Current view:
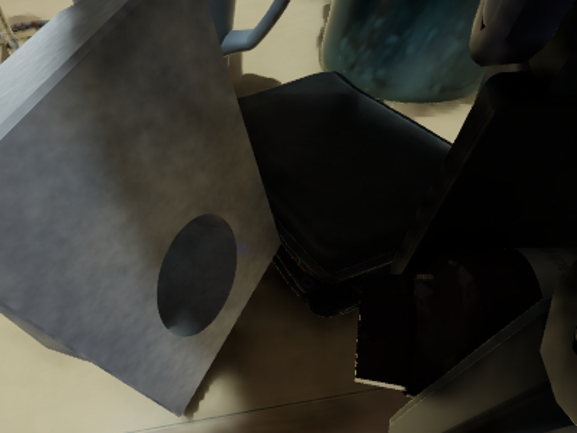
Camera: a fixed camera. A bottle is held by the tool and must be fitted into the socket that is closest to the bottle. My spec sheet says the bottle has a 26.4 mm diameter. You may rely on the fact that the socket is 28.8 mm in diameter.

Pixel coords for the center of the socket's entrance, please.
(201, 277)
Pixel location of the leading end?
(357, 327)
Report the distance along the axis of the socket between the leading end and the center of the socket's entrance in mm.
32.7 mm
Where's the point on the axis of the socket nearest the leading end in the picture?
(357, 326)
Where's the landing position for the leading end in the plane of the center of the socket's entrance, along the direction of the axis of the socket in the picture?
(202, 278)
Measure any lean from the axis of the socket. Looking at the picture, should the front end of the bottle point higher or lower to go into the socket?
higher
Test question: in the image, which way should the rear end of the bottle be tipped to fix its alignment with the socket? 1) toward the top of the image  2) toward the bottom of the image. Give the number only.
2
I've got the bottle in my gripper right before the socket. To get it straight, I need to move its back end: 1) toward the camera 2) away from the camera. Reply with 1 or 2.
1
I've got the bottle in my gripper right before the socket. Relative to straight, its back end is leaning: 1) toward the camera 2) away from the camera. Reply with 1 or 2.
2
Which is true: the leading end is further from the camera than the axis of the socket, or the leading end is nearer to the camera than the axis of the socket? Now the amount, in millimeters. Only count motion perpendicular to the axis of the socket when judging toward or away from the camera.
Further, 0.5 mm
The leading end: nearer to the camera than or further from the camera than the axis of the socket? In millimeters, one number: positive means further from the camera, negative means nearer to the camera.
0.5
